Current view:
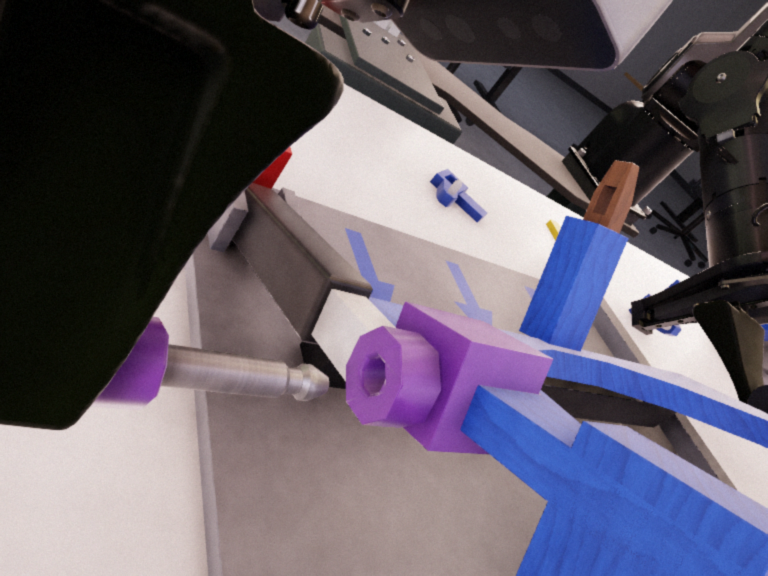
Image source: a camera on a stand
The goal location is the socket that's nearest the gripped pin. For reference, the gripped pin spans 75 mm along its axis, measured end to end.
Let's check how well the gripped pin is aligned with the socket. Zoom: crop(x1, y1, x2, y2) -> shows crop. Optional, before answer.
crop(220, 280, 450, 510)
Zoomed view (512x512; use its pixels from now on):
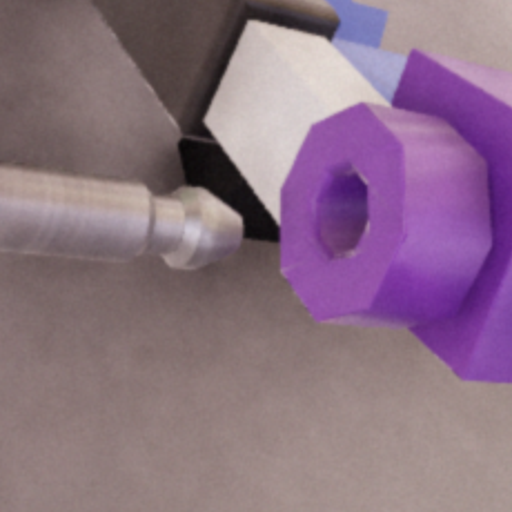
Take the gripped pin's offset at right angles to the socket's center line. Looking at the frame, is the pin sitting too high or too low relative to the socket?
Too low
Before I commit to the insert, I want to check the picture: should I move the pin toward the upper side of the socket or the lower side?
Move it toward the upper side in the picture.
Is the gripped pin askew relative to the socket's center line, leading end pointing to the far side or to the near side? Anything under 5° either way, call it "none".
none
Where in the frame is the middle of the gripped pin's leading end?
[234, 233]
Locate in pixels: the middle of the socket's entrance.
[338, 210]
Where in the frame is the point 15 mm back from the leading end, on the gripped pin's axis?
[98, 216]
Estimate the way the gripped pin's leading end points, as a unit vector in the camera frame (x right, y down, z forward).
[0.79, 0.20, 0.58]
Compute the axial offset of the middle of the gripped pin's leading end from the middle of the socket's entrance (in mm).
11.8
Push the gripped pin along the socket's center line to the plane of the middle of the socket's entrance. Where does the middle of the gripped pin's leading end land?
[328, 242]
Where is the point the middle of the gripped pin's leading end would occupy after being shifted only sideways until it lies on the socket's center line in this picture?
[244, 199]
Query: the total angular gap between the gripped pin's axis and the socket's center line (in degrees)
1.3
